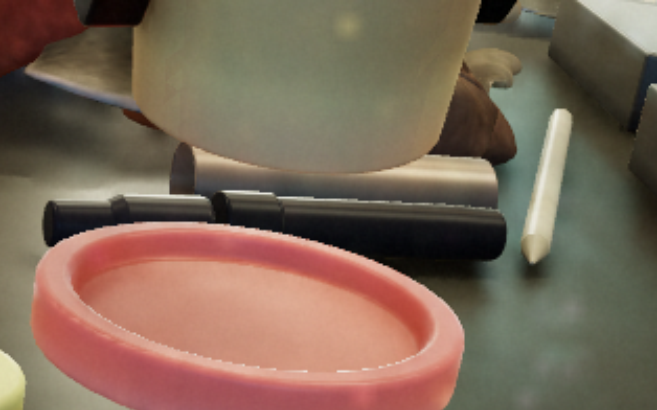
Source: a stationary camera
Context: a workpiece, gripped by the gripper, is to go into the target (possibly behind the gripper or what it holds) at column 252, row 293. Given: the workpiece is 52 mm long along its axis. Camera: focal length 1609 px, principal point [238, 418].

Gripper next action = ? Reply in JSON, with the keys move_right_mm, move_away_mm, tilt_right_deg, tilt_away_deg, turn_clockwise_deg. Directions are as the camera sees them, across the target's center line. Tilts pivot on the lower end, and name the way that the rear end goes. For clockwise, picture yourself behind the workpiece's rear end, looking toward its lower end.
{"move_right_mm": -0.3, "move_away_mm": -2.6, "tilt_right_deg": 1, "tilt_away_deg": 8, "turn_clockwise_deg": 0}
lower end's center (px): [286, 109]
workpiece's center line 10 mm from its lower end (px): [298, 30]
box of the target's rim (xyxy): [71, 230, 430, 368]
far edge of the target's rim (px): [262, 237]
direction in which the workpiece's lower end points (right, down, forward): [-0.13, 0.83, 0.54]
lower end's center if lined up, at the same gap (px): [282, 114]
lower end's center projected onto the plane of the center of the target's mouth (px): [256, 287]
